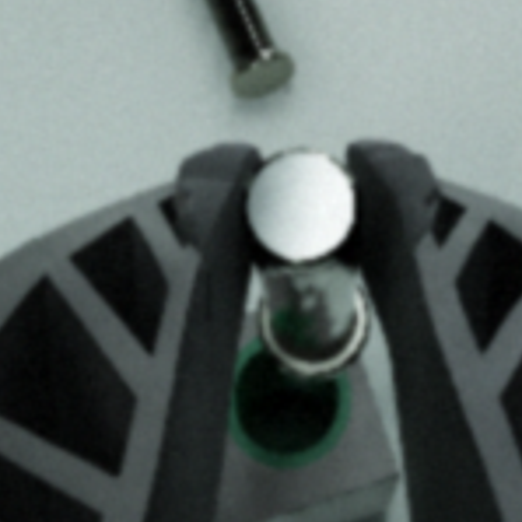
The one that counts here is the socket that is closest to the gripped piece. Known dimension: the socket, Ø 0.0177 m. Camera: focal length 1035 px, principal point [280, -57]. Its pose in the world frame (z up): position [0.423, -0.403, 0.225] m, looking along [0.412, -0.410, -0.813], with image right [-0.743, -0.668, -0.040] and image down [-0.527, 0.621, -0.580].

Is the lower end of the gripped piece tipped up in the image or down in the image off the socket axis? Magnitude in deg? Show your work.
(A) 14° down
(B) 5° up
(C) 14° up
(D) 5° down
Lower end at [313, 320]
50 mm back along its center line: [303, 227]
If it were straight, that would be at [307, 185]
The difference has a component of 41.5 px down in the image
At about 9.22 px/mm, that's 41.5 / 9.22 = 4.5 mm
Its upper end leans asin(4.5 / 50) = 5° that way, so its lower end points up in the image
Final answer: B
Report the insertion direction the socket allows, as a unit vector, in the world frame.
[0.00, 0.00, -1.00]
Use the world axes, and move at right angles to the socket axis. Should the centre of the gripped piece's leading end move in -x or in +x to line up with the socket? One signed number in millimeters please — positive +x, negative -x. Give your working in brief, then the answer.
Move right ≈ -5.1 mm, along [-0.74, -0.67, 0.00]
Move down in the image ≈ 3.6 mm, along [-0.67, 0.74, 0.00]
x: -5.1 × -0.74 + 3.6 × -0.67 = 1.4 mm
Final answer: 1.4
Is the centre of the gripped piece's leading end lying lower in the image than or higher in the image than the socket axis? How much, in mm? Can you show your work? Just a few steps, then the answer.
Lower end at [313, 320], socket at [286, 396]
Gap along the axis ≈ 31.7 mm
Pushed straight in, it lands at [316, 373]
Its miss has a component of 22.8 px up in the image
Scale that way ≈ 6.29 px/mm
Offset = 22.8 / 6.29 = 3.6 mm
Final answer: higher, 3.6 mm
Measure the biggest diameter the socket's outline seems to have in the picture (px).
113 px
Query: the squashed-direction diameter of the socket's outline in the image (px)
105 px
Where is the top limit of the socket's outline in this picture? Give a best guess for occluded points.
[286, 341]
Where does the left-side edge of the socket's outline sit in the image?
[233, 397]
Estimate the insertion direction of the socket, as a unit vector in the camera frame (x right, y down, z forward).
[0.04, 0.58, 0.81]
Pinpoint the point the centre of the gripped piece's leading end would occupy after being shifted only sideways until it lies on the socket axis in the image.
[278, 346]
